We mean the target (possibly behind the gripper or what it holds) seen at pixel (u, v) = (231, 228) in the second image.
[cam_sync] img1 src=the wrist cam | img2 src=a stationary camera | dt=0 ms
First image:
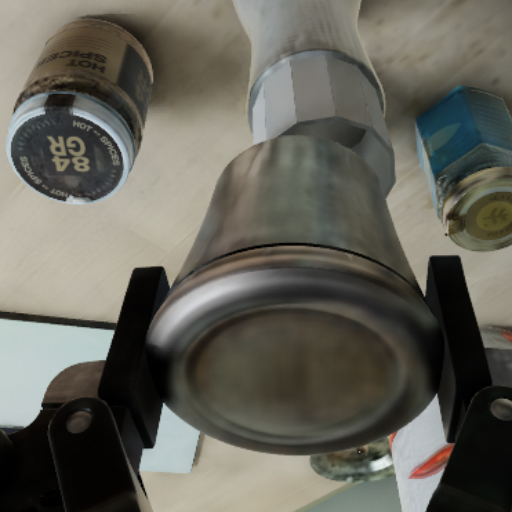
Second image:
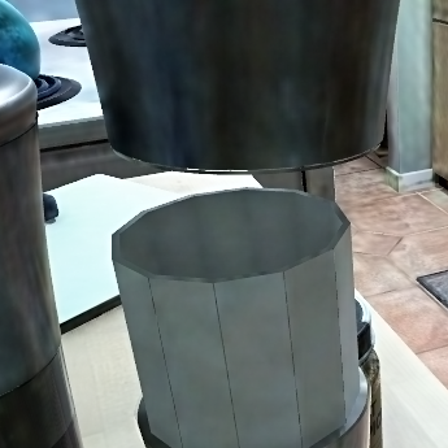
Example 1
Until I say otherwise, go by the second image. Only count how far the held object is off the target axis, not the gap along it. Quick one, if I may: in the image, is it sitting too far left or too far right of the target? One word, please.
right
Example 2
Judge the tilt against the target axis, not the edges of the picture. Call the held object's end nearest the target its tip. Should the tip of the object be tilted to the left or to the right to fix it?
The tip should be tilted to the right.
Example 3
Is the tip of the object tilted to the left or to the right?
The tip is tilted to the left.
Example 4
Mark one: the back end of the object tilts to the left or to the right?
right
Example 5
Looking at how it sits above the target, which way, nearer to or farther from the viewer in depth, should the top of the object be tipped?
Toward the viewer
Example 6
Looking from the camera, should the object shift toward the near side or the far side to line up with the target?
Near side
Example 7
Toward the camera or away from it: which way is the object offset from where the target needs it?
Away
